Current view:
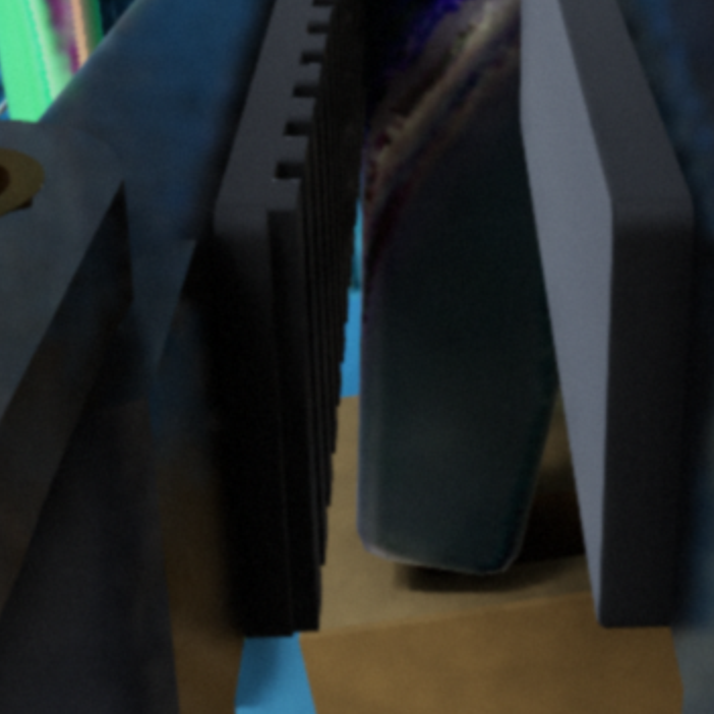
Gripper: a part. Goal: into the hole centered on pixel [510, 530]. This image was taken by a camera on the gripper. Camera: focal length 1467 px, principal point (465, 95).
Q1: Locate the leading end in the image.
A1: (455, 554)
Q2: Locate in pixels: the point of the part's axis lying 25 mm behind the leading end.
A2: (450, 311)
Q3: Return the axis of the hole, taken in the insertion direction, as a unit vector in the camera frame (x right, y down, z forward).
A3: [0.15, 0.92, 0.36]
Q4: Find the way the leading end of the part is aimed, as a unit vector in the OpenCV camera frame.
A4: [0.01, 0.94, 0.35]
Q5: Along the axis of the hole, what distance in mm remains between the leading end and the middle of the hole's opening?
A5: 3 mm
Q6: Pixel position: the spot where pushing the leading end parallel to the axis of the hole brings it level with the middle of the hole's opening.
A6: (459, 578)
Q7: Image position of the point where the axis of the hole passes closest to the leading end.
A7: (507, 507)
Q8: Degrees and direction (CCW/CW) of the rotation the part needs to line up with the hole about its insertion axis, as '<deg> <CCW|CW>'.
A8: 3.0 CCW
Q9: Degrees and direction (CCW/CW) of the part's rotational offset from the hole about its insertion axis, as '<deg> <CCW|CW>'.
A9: 3.0 CW
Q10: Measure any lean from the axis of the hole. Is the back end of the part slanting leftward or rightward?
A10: It slants rightward.
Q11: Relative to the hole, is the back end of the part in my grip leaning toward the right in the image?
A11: Yes
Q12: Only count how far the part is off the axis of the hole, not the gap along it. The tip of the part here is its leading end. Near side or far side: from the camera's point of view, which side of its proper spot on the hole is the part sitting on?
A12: Near side
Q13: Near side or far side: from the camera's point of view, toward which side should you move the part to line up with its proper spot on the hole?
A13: Far side
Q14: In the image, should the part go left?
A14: No
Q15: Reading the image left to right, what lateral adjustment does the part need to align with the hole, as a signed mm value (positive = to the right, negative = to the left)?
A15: +5 mm
